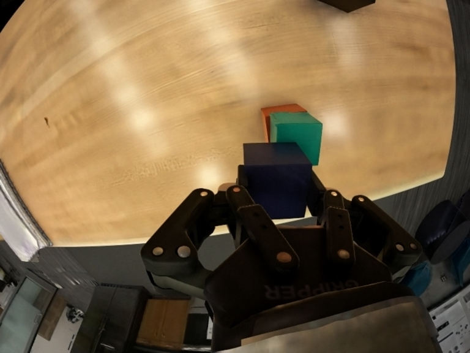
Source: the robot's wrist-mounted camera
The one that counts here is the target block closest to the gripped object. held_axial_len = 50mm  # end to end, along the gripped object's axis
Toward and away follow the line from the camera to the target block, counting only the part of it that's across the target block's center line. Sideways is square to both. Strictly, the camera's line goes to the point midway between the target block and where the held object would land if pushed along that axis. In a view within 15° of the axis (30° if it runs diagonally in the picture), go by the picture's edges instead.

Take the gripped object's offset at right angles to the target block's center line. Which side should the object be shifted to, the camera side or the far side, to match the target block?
The camera side, 6 mm.
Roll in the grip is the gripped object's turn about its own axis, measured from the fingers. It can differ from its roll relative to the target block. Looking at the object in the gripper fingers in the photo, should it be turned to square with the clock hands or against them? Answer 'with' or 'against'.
with
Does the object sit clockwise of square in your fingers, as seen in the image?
No
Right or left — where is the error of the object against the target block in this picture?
Left
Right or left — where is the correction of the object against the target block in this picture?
Right
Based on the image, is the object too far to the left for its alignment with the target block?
Yes
